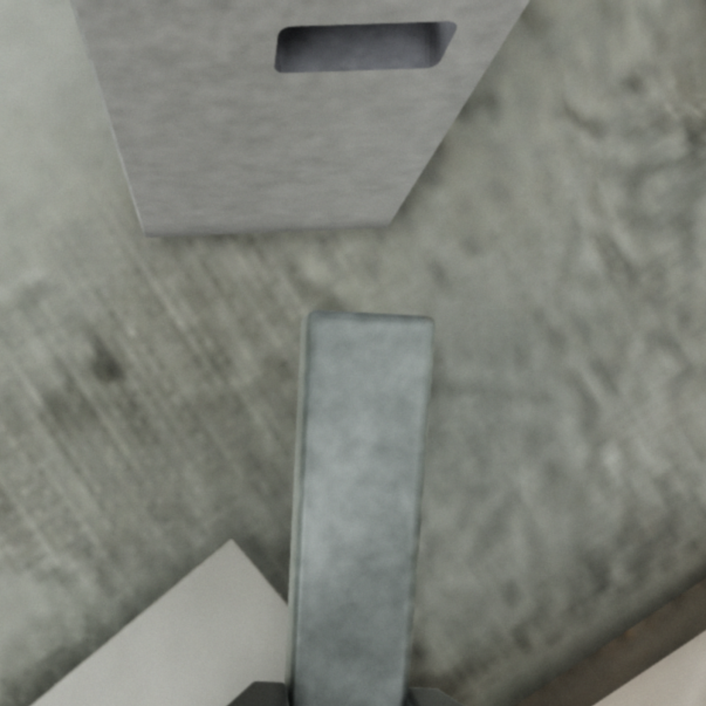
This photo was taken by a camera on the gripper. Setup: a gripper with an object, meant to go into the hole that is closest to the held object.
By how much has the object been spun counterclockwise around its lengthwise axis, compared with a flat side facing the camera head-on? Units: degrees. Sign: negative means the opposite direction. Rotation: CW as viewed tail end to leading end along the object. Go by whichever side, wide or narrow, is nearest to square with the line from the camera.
-13
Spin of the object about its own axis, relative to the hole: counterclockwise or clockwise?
Clockwise
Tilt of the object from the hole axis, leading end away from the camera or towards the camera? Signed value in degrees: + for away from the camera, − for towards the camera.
-4
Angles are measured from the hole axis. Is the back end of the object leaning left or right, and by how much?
Left, 5°
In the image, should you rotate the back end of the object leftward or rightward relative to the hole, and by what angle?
Rightward, 5°
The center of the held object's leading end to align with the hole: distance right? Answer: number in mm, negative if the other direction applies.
0.3
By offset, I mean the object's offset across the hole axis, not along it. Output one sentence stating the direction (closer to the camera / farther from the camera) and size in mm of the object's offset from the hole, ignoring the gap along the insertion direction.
The object is 2.2 mm closer to the camera.
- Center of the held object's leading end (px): (367, 314)
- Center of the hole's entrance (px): (362, 48)
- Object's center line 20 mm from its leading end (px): (357, 499)
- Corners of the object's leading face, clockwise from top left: (300, 314), (308, 308), (438, 315), (422, 320)
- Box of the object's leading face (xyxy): [300, 308, 438, 320]
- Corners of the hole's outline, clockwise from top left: (279, 26), (460, 20), (436, 67), (273, 73)
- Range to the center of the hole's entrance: 11.6 cm
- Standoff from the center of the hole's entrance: 28.1 mm
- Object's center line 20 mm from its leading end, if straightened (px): (373, 499)
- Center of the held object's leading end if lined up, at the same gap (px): (370, 318)
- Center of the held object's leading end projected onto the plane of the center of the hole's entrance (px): (359, 39)
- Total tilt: 6°
